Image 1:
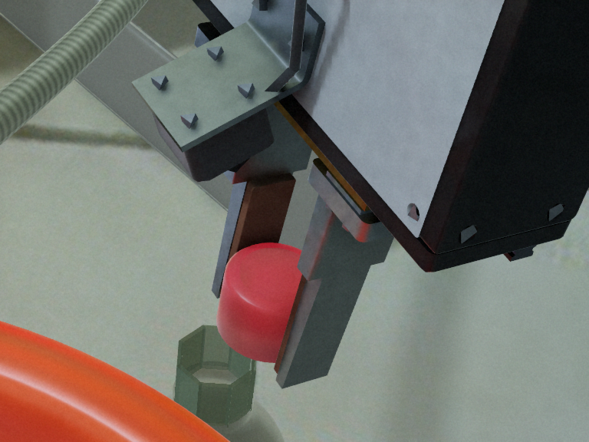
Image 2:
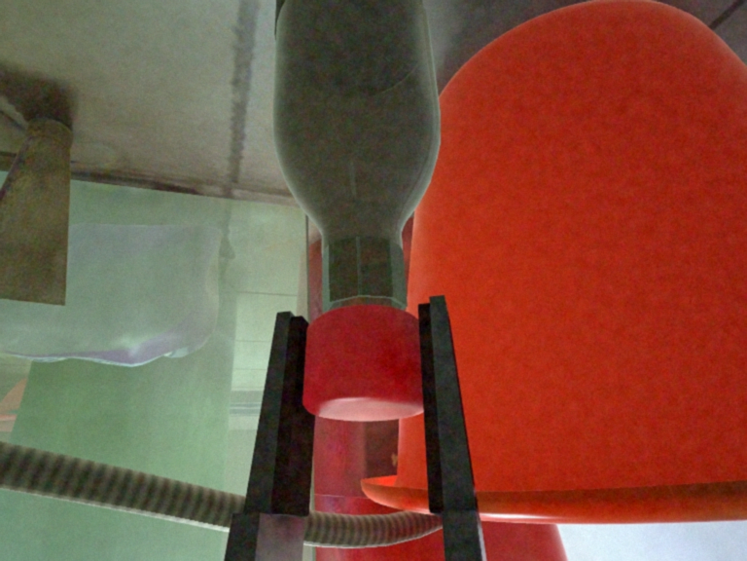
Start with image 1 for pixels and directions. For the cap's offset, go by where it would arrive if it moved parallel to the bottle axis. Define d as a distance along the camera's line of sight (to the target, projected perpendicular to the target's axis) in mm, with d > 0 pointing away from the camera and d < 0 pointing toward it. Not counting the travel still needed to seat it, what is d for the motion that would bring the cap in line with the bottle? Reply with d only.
-5
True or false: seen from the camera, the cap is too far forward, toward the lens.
False
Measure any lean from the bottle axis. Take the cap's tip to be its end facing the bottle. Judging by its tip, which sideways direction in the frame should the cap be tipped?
Right
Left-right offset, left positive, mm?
-14 mm
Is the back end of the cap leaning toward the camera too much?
No
